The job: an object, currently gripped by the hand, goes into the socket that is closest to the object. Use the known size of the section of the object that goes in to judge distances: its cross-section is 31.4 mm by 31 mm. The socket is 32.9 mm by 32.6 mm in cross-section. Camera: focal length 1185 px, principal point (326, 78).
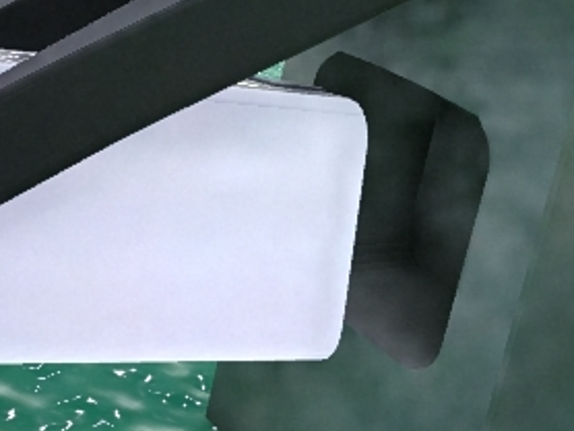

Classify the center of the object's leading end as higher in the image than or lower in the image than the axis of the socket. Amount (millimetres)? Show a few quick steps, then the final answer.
Leading end at (296, 208), socket at (373, 203)
Gap along the axis ≈ 6.9 mm
Pushed straight in, it lands at (338, 206)
Its miss has a component of 1.8 px toward the bottom of the picture
Scale that way ≈ 7.99 px/mm
Offset = 1.8 / 7.99 = 0.2 mm
=> lower, 0.2 mm
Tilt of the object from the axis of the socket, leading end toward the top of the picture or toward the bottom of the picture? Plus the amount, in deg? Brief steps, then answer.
Leading end at (296, 208)
20 mm back along its center line: (142, 200)
If it were straight, that would be at (157, 215)
The difference has a component of 15.8 px toward the top of the picture
At about 8.74 px/mm, that's 15.8 / 8.74 = 1.8 mm
Its rear end leans asin(1.8 / 20) = 5° that way, so its leading end points toward the bottom of the picture
=> down, 5 deg
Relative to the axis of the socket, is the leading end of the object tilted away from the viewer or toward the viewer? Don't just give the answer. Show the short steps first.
If it were straight, the object would be seen about 52° from end-on
It's seen about 63° from end-on
Its rear end leans 63 - 52 = 11° away from the viewer, so its leading end points toward the viewer
=> toward
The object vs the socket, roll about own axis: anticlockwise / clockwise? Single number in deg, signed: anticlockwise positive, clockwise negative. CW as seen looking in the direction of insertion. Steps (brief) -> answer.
Across its leading end, its midline runs from (279, 330) to (312, 85)
Matched to the socket, that would run from (269, 321) to (323, 90)
So it's rolled about 11° anticlockwise
=> 11
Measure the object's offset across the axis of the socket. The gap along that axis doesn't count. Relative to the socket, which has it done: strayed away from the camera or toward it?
away
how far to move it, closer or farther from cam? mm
closer, 6.7 mm
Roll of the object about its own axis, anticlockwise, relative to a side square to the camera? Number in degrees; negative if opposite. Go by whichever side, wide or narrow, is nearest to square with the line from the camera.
-10
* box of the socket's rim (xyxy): [270, 39, 501, 387]
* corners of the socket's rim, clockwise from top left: (322, 39), (501, 123), (430, 387), (270, 267)
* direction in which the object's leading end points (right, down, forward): [0.88, 0.10, 0.46]
